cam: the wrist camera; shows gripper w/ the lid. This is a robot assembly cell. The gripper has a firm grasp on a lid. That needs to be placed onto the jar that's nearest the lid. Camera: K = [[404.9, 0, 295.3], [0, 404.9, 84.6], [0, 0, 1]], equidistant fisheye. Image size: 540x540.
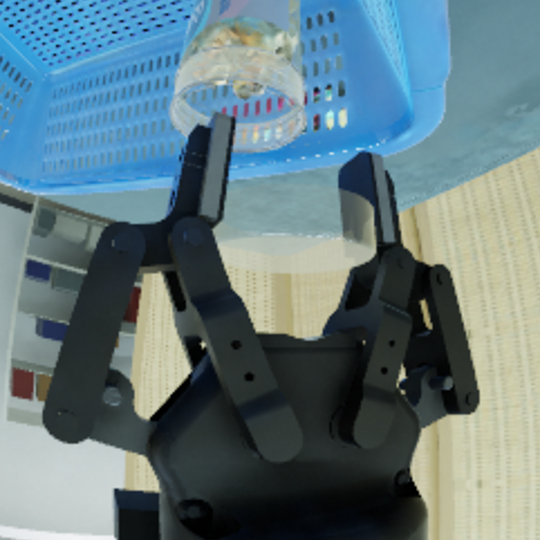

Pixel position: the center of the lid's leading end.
(291, 215)
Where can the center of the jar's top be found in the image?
(237, 121)
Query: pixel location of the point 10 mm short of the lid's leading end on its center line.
(291, 243)
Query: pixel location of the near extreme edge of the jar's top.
(234, 78)
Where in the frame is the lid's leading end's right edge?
(370, 217)
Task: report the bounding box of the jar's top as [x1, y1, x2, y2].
[169, 79, 305, 153]
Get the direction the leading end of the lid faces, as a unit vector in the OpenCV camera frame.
[0.02, -0.79, 0.61]
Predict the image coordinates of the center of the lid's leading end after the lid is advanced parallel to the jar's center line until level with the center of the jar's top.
(290, 115)
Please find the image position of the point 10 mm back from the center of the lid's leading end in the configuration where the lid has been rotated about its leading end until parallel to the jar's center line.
(292, 243)
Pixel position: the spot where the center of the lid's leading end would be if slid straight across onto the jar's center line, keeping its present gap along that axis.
(231, 219)
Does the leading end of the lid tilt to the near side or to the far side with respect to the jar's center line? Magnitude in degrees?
0.5° to the far side
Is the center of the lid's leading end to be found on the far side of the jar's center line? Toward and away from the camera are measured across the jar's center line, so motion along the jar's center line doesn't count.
no
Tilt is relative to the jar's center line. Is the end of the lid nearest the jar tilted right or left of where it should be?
right
